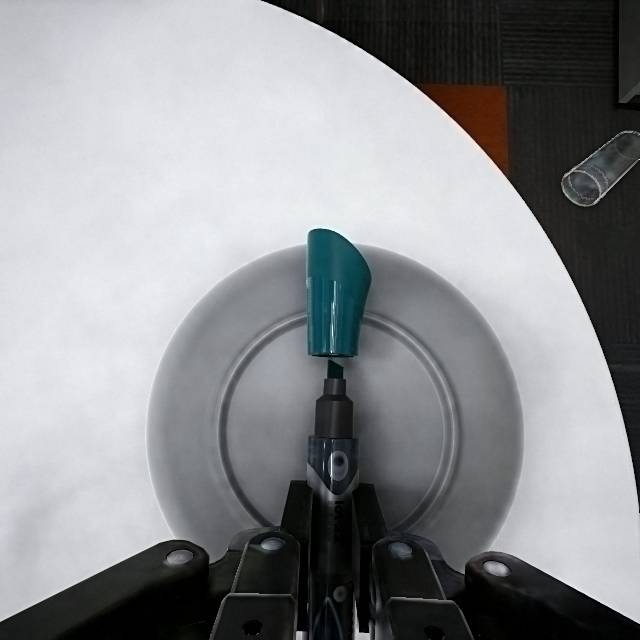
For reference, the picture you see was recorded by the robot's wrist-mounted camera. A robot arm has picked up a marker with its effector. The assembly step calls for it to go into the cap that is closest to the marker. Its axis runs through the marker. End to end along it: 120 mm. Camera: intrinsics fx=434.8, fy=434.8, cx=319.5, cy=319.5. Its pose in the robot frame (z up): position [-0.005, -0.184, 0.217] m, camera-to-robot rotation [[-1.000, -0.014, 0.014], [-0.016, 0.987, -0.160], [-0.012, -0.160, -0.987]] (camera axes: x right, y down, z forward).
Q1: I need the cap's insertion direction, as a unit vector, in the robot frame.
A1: [-0.02, -1.00, 0.02]

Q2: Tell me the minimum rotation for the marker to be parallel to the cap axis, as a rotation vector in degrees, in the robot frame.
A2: [-3, 0, 0]

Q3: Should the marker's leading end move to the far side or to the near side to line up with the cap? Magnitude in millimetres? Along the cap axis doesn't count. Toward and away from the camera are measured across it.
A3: Can't tell exactly from this view: somewhere between 11.0 mm to the near side and 10.0 mm to the far side. I'd look again from closer, or from another side.

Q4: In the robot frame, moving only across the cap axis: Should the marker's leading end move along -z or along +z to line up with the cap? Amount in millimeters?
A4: Can't tell exactly from this view: somewhere between 8.0 mm -z and 12.0 mm +z. I'd look again from closer, or from another side.

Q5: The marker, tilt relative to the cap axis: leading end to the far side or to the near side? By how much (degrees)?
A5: Far side, 3 degrees

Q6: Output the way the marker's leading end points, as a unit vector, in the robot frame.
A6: [-0.02, -1.00, -0.03]

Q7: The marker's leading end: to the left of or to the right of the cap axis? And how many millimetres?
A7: Right, 0.1 mm

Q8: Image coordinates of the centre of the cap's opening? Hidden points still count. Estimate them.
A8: (332, 355)

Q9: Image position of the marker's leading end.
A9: (333, 360)

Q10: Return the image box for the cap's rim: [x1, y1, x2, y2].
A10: [311, 354, 354, 357]

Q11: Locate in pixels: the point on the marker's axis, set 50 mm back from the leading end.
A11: (328, 523)

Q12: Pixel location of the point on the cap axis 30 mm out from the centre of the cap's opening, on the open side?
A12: (330, 452)

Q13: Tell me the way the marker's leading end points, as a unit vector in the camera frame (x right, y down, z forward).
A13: [0.03, -0.98, 0.19]

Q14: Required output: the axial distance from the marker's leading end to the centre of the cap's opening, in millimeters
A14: 1.2 mm

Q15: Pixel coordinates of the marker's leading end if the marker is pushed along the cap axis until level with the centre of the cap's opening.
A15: (333, 356)

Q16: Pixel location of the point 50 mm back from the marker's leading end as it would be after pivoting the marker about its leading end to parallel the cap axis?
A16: (328, 521)
